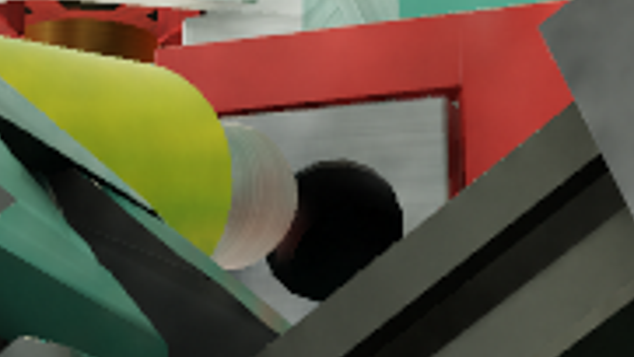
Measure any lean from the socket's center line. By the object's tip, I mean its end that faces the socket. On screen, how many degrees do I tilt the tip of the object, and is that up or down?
10°, down
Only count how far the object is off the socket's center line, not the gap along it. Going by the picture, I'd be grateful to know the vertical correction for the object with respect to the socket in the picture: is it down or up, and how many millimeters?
Down, 1.4 mm
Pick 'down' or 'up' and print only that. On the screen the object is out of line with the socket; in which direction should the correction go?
down
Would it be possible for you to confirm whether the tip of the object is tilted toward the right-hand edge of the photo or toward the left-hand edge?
It is tilted toward the right-hand edge.
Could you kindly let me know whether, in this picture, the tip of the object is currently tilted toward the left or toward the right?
The tip is tilted toward the right.
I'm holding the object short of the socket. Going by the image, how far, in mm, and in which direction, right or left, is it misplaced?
5.4 mm, left
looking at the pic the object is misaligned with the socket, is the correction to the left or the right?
to the right
